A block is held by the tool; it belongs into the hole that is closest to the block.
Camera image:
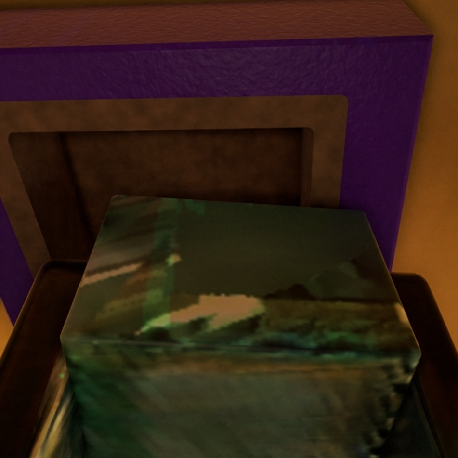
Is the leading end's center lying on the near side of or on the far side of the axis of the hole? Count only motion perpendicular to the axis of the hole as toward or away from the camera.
far side

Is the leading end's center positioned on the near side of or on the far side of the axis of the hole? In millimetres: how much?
far side, 5.8 mm

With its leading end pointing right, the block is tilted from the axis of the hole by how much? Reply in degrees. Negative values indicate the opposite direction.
-1

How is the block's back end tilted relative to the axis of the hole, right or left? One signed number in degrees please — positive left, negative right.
-1

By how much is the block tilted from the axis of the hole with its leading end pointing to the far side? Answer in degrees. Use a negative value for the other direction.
1

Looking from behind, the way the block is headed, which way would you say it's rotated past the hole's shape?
Clockwise.

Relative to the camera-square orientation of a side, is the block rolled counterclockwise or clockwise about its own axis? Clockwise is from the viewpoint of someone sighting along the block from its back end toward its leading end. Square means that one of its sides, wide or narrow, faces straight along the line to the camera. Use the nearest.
clockwise
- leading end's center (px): (232, 296)
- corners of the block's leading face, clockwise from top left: (112, 191), (365, 205), (323, 375), (128, 368)
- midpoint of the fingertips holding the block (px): (236, 302)
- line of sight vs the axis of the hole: 42°
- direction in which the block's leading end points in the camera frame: [-0.01, -0.57, 0.82]
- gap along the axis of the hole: 2.9 mm
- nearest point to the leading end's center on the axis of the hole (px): (175, 265)
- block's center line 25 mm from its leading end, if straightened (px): (226, 434)
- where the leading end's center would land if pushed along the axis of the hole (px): (233, 284)
